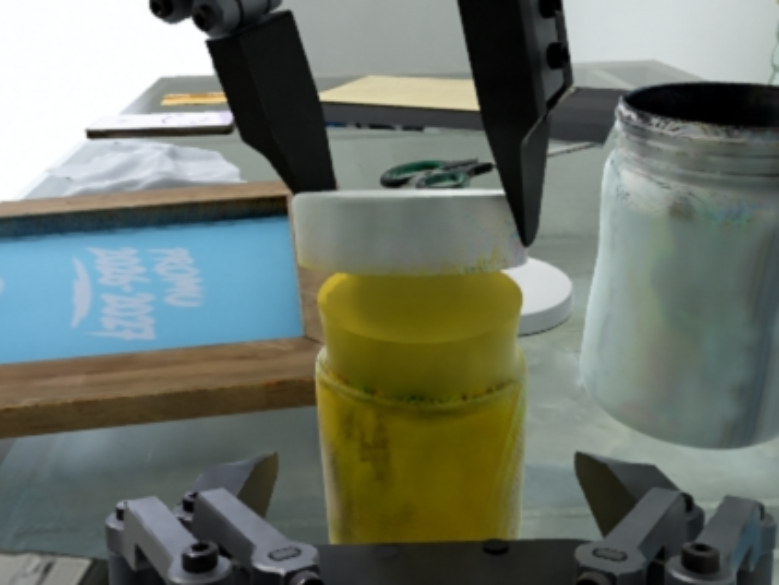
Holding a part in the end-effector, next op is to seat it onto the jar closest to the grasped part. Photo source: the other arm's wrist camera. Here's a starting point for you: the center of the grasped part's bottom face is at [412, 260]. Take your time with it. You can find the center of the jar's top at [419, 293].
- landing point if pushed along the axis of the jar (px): [412, 300]
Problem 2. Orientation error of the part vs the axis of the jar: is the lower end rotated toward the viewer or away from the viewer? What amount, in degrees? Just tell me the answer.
toward, 16°
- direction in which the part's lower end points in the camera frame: [0.01, 0.99, 0.17]
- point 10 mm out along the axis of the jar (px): [419, 258]
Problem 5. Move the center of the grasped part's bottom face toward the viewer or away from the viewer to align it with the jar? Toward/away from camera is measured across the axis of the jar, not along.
away
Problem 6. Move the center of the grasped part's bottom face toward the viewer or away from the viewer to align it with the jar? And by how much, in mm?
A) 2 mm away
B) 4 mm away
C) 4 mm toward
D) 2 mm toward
B
